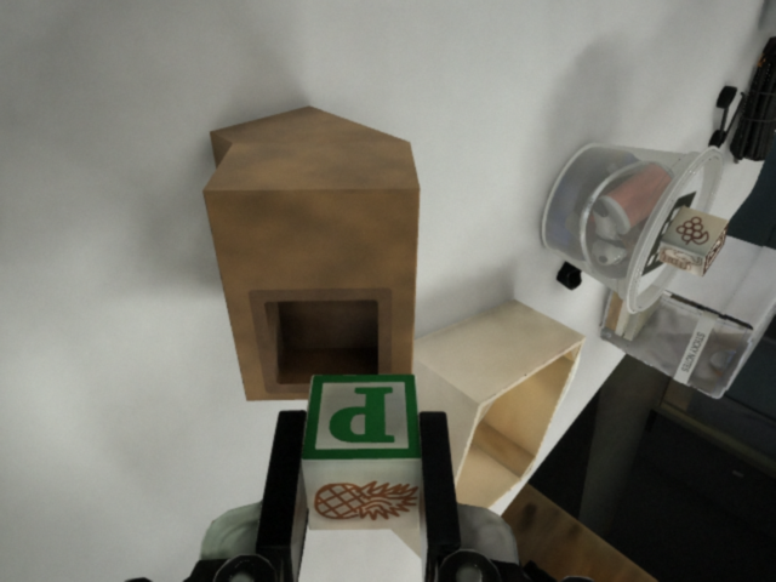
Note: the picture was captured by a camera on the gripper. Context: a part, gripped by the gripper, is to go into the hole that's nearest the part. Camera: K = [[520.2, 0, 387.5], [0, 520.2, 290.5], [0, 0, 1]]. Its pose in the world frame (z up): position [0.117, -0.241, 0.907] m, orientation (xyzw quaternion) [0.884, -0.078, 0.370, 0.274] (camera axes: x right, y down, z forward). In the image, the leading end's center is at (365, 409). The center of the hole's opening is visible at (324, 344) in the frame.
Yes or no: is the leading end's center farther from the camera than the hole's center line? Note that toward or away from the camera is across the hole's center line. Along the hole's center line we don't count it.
Yes
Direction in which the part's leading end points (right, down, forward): [-0.02, -0.57, 0.82]
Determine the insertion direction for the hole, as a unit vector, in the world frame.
[0.67, 0.02, -0.74]
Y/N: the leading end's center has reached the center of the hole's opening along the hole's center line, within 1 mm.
No
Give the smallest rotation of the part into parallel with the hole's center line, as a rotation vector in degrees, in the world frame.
[0, 1, 0]
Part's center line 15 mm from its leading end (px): (364, 450)
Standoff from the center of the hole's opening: 16.8 mm
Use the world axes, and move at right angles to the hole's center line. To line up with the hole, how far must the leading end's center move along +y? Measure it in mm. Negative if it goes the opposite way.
10.5
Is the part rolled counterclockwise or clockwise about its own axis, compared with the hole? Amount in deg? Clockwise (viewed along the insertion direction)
0 degrees
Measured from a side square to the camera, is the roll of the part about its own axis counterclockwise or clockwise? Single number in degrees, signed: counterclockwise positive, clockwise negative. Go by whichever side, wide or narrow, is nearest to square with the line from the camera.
2
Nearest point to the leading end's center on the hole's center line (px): (320, 382)
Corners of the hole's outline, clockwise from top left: (263, 301), (377, 299), (378, 382), (277, 384)
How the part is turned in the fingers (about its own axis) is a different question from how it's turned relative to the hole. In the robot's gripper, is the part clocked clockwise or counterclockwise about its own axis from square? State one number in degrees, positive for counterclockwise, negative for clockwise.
0
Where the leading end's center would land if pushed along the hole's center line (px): (365, 370)
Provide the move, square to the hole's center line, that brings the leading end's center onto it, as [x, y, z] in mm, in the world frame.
[-9.7, 10.5, -8.6]
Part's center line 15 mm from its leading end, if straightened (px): (365, 450)
